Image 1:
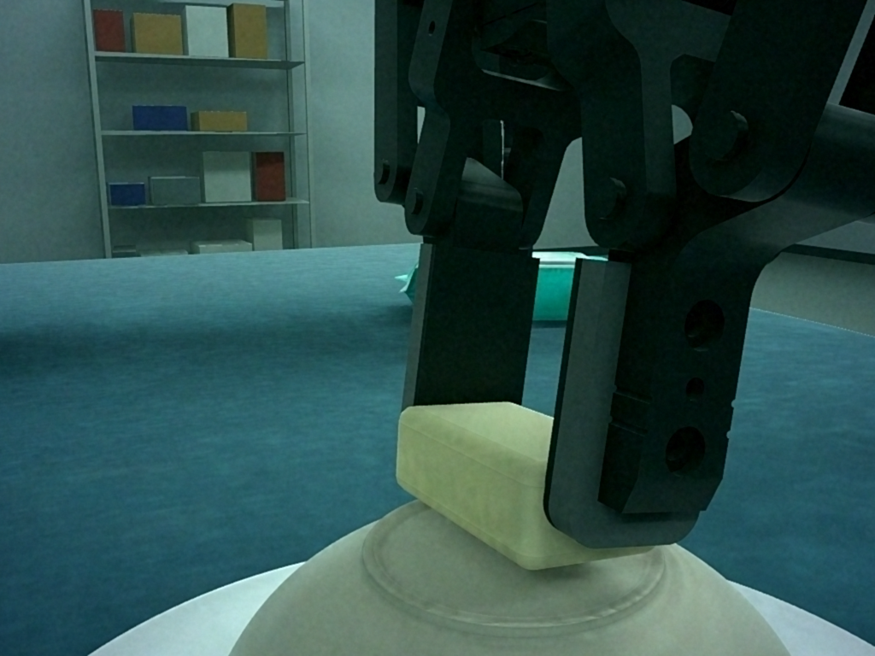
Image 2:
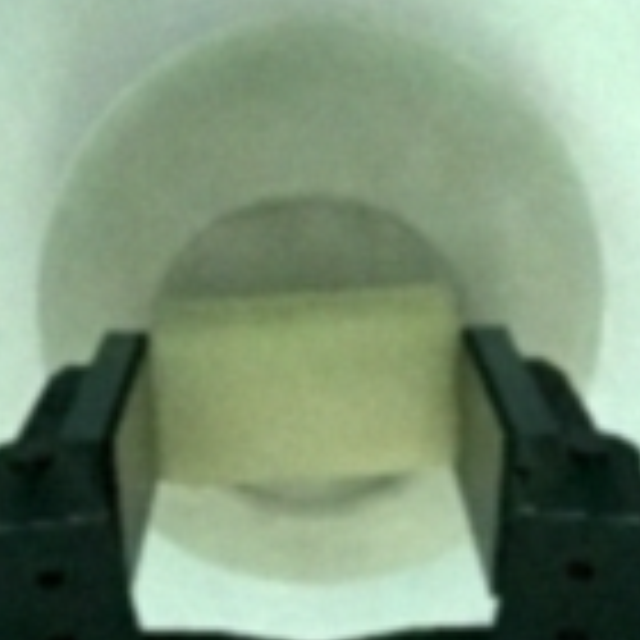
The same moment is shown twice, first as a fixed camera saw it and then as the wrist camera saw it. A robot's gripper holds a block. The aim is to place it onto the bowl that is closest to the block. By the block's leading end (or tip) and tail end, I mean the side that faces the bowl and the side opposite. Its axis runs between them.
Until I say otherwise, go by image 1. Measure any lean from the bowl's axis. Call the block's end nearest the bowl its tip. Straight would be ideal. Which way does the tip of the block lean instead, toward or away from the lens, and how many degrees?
Toward the lens, 6.1°
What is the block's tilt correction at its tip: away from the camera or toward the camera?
The tip needs 6.1° away from the camera.
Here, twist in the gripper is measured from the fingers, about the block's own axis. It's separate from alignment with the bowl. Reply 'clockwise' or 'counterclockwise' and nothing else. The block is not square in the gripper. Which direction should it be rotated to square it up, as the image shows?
clockwise
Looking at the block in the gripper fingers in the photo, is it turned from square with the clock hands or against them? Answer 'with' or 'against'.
against
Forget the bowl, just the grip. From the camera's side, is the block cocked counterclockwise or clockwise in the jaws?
counterclockwise
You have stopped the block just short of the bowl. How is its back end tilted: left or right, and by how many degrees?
Right, 2.8°
